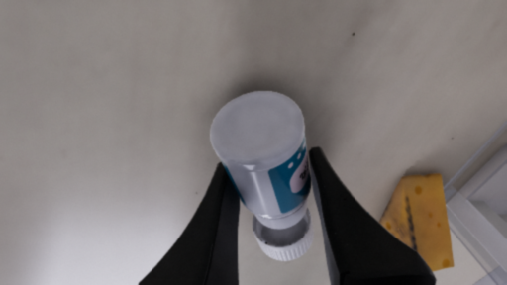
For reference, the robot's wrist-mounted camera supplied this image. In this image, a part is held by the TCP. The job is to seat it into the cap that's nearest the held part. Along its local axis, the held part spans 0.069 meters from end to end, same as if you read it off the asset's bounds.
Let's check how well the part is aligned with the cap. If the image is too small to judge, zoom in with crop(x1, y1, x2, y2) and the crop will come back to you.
crop(170, 55, 400, 285)
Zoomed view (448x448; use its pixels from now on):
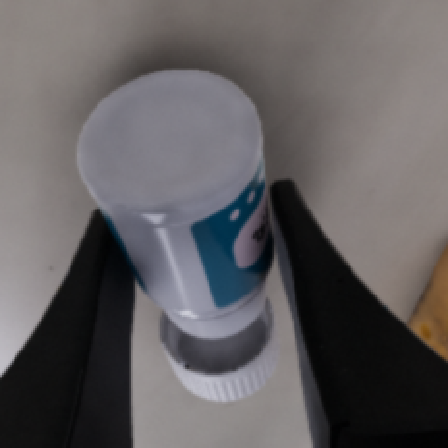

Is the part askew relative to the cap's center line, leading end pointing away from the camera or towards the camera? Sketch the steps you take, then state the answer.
If it were straight, the part would be seen about 35° from end-on
It's seen about 28° from end-on
Its tail end leans 35 - 28 = 7° towards the camera, so its leading end points away from the camera
So: Away

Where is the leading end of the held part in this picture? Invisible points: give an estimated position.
x=213, y=286

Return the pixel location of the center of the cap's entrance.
x=215, y=320

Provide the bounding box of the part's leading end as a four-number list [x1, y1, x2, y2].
[161, 240, 267, 338]

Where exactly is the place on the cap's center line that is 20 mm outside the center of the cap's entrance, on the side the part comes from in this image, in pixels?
x=204, y=282

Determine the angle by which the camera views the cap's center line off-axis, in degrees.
32 deg

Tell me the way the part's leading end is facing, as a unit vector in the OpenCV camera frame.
[0.21, 0.61, 0.76]

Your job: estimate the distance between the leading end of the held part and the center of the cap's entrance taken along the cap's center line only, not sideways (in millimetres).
17.0 mm

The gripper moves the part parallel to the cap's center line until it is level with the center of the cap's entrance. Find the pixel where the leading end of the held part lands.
x=222, y=318
